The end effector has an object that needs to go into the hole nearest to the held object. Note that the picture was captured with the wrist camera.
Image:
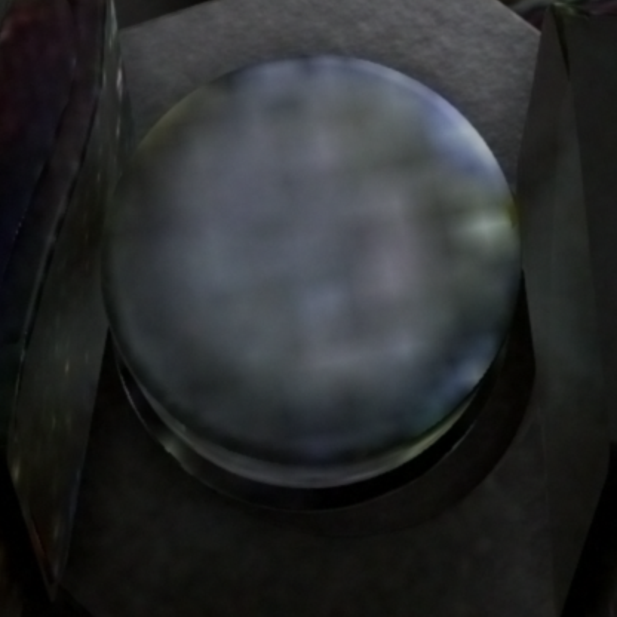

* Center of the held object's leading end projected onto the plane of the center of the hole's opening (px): [311, 310]
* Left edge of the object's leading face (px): [112, 304]
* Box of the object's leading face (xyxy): [113, 122, 507, 511]
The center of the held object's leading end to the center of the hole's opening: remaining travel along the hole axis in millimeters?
Hard to tell from nearly end-on: probably 0 to 10 mm. A side view would help.
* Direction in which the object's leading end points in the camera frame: [-0.03, 0.39, 0.92]
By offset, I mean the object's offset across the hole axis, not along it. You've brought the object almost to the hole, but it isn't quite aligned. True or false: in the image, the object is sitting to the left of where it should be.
True
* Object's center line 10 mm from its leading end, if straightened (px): [311, 278]
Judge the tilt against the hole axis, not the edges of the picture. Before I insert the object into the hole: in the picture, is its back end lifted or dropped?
Lifted
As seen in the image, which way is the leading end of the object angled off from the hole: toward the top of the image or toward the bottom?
bottom
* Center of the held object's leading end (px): [311, 305]
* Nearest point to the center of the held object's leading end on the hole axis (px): [347, 306]
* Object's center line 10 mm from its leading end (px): [310, 274]
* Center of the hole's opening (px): [346, 310]
